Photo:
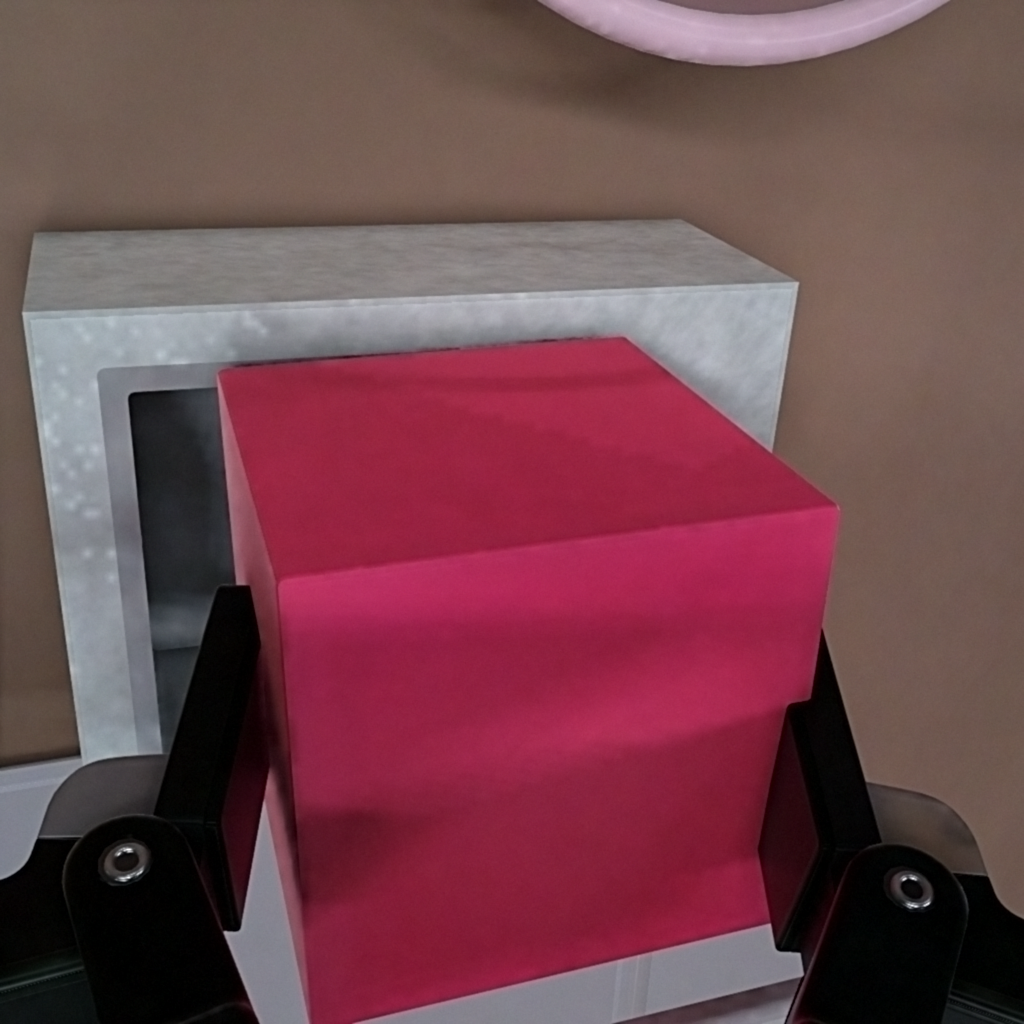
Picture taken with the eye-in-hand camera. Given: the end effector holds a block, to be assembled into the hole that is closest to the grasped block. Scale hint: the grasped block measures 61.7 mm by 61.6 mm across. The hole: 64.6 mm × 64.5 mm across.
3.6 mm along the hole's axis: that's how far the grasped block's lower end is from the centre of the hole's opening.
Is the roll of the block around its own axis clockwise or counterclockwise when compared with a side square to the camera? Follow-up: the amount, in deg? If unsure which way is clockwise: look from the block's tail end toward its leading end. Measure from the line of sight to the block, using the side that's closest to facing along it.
Clockwise, 25°
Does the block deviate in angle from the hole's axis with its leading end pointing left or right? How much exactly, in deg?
0°
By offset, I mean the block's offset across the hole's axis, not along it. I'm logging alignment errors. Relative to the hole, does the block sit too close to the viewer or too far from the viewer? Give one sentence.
It sits too close to the viewer.
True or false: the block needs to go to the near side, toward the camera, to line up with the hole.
False
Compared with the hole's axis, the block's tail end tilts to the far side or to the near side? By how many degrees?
0°
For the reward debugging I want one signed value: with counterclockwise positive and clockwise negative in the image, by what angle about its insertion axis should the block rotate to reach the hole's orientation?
-2°
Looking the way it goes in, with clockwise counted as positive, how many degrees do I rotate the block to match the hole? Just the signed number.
+2
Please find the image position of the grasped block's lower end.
[433, 537]
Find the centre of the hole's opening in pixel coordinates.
[356, 570]
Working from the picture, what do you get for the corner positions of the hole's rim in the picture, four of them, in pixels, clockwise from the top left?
[126, 392], [560, 366], [535, 708], [163, 764]
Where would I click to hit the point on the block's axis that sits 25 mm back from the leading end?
[477, 617]
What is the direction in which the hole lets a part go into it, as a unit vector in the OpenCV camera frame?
[-0.30, -0.43, 0.85]
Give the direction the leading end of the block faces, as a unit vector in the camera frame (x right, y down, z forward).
[-0.30, -0.43, 0.85]
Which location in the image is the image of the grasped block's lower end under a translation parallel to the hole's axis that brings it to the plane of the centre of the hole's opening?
[427, 527]
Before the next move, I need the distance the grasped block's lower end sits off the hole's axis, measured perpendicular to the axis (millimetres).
13 mm
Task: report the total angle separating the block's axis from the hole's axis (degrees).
0°
